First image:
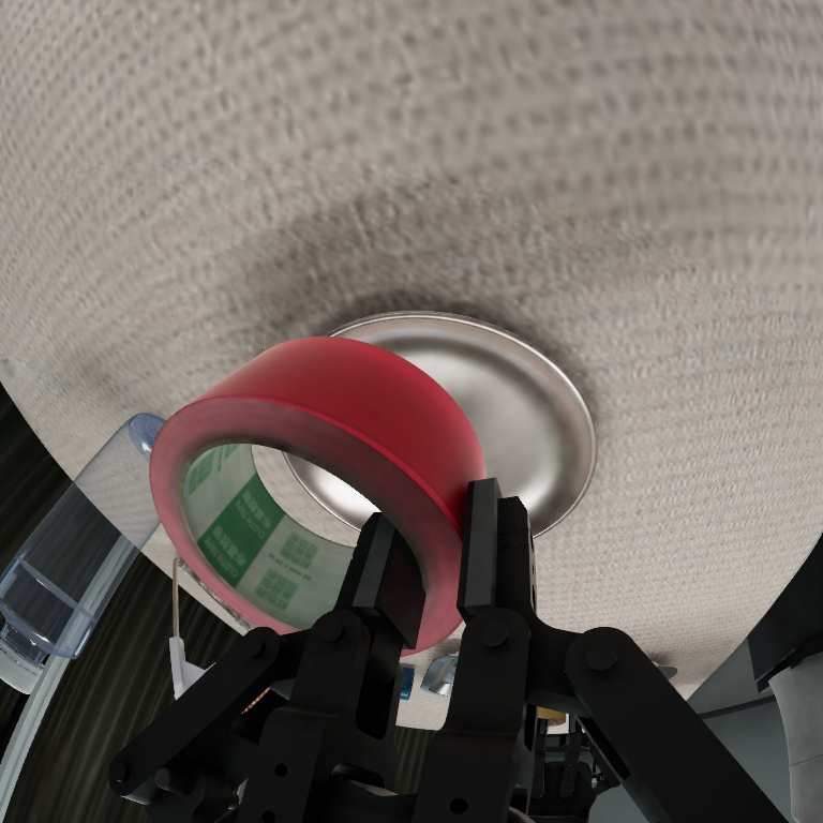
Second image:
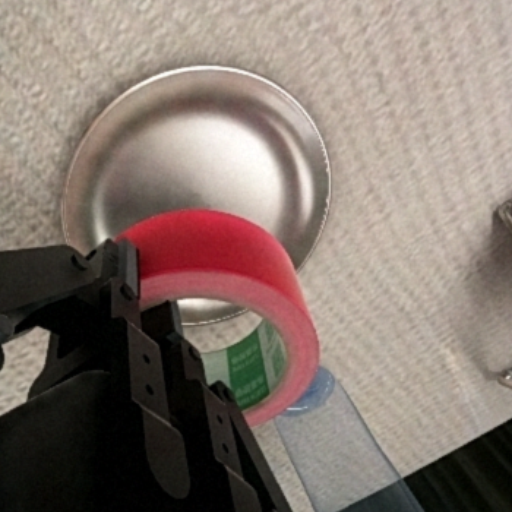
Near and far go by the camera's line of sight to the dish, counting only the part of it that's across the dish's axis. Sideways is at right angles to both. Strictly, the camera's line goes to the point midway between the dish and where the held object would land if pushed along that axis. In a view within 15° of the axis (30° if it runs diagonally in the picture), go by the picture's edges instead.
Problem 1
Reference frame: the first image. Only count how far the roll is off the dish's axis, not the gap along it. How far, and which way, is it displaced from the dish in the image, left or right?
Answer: 31.2 mm left

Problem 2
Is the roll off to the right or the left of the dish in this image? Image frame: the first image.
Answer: The left

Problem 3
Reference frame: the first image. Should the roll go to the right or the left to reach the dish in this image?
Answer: The right

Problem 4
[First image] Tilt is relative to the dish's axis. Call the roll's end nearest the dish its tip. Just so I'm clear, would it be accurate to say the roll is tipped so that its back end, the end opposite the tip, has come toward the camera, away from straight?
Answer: Yes

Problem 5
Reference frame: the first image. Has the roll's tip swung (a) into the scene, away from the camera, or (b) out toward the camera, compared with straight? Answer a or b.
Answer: a

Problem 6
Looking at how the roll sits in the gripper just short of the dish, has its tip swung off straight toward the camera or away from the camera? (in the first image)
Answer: Its tip has swung 10° away from the camera.

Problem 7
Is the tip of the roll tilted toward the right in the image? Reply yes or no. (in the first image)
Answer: yes

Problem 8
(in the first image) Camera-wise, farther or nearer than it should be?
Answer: Nearer

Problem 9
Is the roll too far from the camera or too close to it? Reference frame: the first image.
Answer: Too close to the camera, by 10.7 mm.
